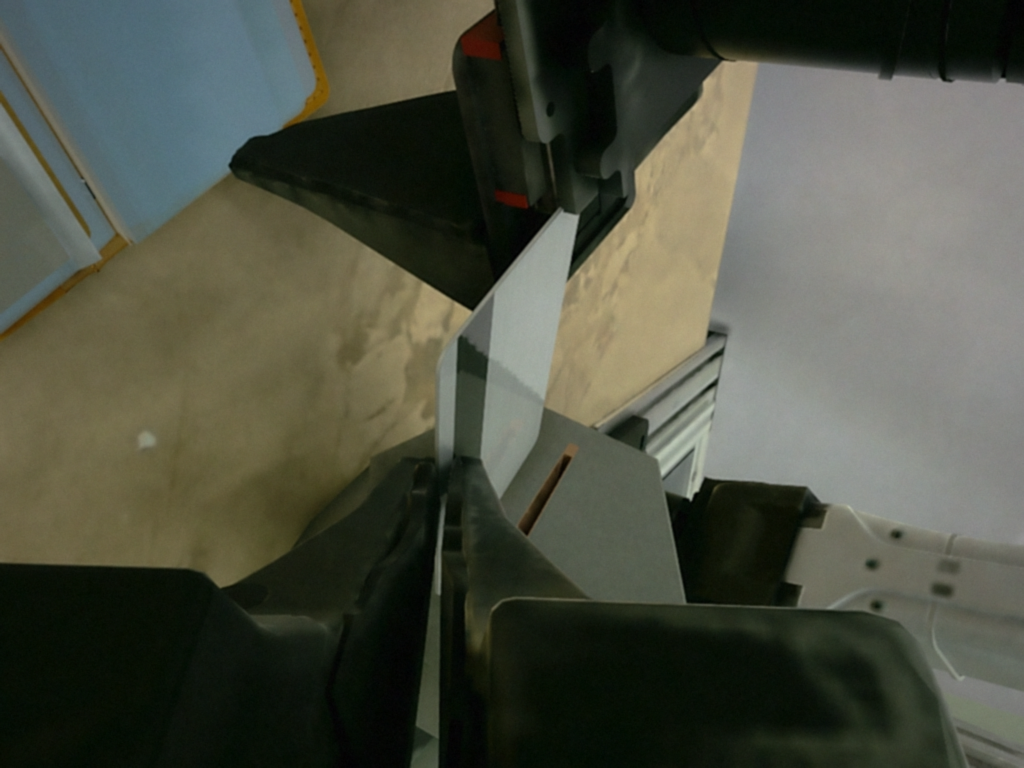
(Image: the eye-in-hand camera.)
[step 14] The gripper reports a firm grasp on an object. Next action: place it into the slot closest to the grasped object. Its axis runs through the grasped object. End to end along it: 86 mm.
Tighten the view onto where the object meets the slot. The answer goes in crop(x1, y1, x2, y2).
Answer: crop(120, 190, 650, 720)
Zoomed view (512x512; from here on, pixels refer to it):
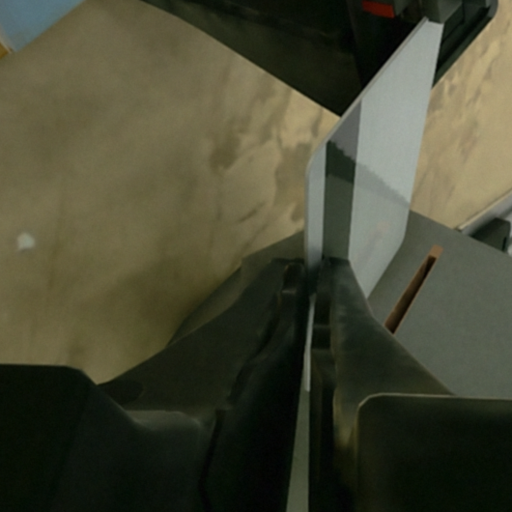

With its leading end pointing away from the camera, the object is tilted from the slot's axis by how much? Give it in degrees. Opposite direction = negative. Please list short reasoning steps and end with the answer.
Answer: Leading end at (357, 311)
50 mm back along its center line: (371, 193)
If it were straight, that would be at (372, 197)
The difference has a component of 3.7 px away from the camera
At about 3.65 px/mm, that's 3.7 / 3.65 = 1.0 mm
Its tail end leans asin(1.0 / 50) = 1° that way, so its leading end points toward the camera
Answer: -1

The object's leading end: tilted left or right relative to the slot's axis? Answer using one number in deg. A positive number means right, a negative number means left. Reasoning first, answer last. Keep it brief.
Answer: Leading end at (357, 311)
50 mm back along its center line: (371, 193)
If it were straight, that would be at (372, 197)
The difference has a component of 2.6 px left
At about 4.64 px/mm, that's 2.6 / 4.64 = 0.6 mm
Its tail end leans asin(0.6 / 50) = 1° that way, so its leading end points right
Answer: 1

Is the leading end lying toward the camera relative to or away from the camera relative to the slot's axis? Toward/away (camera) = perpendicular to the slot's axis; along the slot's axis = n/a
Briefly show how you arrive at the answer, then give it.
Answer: Leading end at (357, 311), slot at (387, 331)
Gap along the axis ≈ 5.0 mm
Pushed straight in, it lands at (356, 320)
Its miss has a component of 5.3 px away from the camera
Scale that way ≈ 3.29 px/mm
Offset = 5.3 / 3.29 = 1.6 mm
Answer: away

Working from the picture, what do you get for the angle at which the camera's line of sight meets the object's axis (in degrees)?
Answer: 30 degrees

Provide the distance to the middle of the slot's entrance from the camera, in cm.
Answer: 20.6 cm

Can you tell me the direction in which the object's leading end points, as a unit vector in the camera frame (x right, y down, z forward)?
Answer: [-0.08, 0.64, 0.77]

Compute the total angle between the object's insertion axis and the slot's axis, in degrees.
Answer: 1 degree
